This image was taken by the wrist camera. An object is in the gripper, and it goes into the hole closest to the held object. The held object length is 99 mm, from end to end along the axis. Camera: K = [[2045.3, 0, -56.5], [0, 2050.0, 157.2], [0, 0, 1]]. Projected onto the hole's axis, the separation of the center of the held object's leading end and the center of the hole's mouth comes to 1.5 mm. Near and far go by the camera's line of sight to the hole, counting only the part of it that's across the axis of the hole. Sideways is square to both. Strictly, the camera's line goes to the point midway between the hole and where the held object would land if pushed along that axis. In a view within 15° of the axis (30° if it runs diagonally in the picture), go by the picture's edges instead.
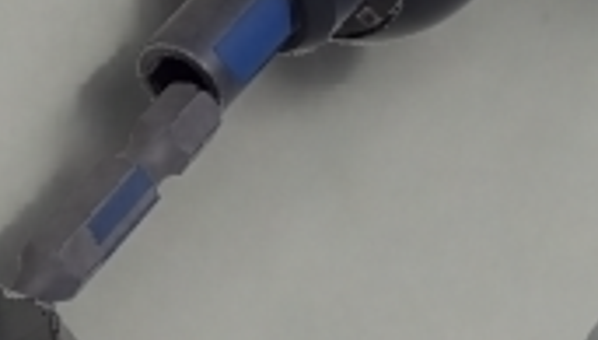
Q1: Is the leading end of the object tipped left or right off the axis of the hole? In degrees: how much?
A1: 0.1° left
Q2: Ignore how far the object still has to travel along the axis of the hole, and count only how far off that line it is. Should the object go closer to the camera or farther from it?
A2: Farther
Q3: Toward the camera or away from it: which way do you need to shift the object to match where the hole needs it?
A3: Away
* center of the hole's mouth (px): (178, 86)
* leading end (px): (197, 105)
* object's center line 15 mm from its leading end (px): (112, 200)
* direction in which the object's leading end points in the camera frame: [0.60, -0.61, 0.52]
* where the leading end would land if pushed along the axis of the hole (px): (205, 95)
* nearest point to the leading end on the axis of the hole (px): (170, 95)
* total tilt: 0.1°
